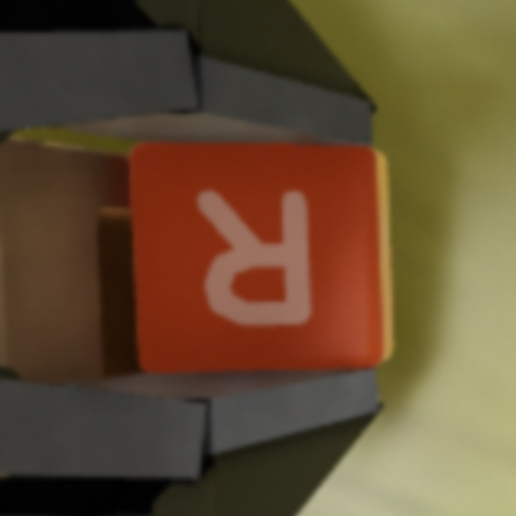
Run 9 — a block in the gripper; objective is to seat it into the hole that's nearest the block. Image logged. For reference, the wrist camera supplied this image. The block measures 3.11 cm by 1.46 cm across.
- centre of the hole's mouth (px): (135, 328)
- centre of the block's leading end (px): (147, 259)
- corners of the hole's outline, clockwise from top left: (96, 206), (161, 211), (170, 436), (106, 455)
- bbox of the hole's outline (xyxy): [96, 206, 170, 455]
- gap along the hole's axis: 1 mm
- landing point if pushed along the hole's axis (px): (138, 259)
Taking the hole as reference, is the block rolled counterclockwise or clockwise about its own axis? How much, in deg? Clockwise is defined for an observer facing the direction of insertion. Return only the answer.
0°
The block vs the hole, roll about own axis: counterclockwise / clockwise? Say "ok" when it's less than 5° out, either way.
ok
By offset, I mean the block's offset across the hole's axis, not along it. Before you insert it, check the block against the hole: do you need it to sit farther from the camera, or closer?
Closer
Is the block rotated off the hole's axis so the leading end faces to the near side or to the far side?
near side
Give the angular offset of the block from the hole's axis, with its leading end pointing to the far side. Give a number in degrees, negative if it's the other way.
-12
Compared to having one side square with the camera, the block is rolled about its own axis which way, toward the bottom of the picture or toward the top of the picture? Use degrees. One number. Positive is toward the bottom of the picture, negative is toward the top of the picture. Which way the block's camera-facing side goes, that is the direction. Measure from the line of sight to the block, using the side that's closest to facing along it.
0
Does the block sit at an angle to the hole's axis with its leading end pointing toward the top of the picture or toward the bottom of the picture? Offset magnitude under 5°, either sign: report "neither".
neither
